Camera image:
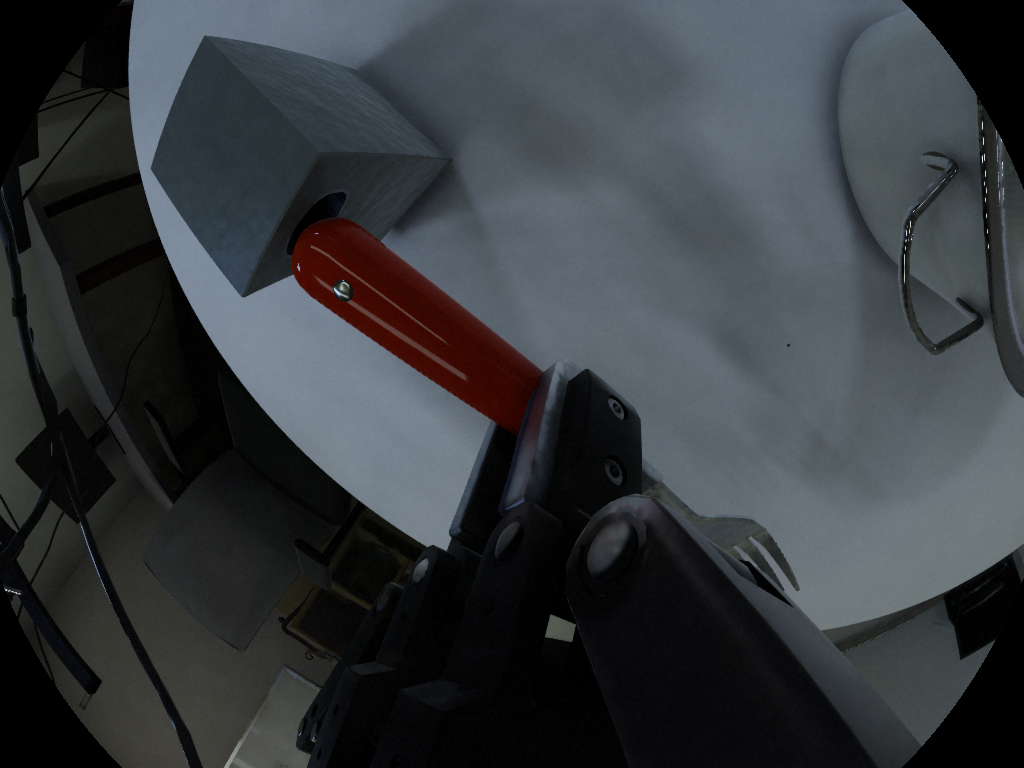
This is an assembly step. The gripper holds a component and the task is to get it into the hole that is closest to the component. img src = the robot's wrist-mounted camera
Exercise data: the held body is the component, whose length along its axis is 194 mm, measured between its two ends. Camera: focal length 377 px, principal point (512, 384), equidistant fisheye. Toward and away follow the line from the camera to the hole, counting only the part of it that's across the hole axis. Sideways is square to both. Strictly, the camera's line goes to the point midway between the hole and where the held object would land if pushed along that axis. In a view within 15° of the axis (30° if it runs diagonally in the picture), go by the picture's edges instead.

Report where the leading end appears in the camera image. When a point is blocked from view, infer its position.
(302, 238)
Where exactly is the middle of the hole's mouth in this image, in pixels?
(315, 224)
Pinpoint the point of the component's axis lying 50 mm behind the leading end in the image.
(486, 370)
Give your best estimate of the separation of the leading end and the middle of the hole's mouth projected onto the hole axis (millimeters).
3.1 mm
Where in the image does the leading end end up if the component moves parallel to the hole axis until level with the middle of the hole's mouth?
(294, 229)
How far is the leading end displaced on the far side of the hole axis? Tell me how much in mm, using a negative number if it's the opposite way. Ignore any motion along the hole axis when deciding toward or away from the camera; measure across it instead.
-6.4
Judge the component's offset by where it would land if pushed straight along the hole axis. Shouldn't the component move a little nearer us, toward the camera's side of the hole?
No
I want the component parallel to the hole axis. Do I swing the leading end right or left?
right
